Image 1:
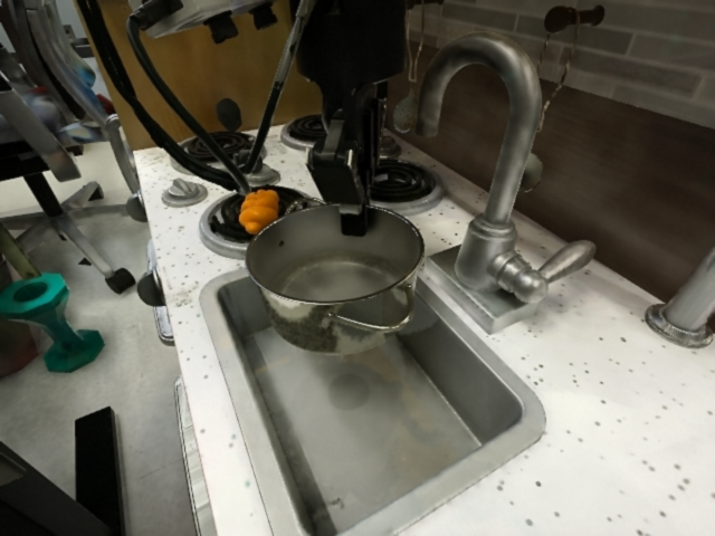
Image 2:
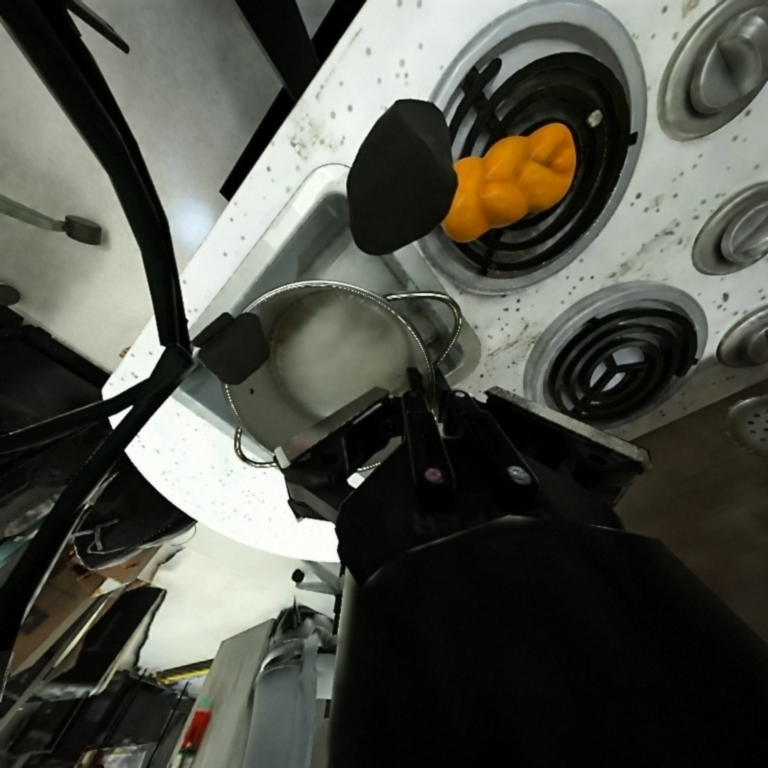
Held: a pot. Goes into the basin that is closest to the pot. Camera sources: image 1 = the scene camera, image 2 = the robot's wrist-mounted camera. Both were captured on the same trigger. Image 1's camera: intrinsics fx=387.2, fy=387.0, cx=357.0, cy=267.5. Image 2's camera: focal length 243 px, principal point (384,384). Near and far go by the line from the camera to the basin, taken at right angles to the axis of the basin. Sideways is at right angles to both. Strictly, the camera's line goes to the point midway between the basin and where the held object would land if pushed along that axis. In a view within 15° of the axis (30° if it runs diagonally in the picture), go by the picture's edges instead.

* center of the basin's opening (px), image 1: (348,340)
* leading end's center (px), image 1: (341,305)
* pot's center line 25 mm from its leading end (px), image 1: (338,282)
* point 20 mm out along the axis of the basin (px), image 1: (347,323)
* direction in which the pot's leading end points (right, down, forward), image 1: [0.05, 0.79, 0.61]
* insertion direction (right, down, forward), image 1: [0.00, 0.77, 0.64]
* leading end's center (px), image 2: (343,361)
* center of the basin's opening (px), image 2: (313,371)
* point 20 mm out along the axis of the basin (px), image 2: (307,382)
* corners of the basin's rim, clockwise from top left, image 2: (337,179), (471,358), (301,476), (169,383)
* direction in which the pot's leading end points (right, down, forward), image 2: [-0.01, -0.42, 0.91]
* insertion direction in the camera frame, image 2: [0.02, -0.47, 0.88]
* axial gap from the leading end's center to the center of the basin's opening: 7 mm
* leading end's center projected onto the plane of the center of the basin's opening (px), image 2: (345,358)
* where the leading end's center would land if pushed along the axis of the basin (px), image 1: (341,311)
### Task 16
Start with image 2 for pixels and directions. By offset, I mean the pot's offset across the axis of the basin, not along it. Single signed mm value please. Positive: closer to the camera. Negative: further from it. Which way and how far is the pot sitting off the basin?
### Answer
26
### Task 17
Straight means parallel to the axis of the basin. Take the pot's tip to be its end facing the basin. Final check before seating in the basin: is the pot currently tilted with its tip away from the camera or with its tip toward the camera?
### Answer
It is tilted with its tip 4° away from the camera.
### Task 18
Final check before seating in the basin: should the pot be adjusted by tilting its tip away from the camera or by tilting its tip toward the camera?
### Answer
It should be adjusted by tilting its tip 4° toward the camera.
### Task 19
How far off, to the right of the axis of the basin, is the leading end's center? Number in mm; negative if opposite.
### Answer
18
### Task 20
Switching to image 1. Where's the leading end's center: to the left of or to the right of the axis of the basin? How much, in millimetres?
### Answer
5 mm left
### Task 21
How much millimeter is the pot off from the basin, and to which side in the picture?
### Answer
5 mm to the left
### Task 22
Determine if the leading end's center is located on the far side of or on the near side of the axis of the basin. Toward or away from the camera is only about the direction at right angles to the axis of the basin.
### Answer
far side
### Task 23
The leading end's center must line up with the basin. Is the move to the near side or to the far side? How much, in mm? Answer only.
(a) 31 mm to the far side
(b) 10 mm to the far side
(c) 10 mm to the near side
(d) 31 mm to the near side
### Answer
d
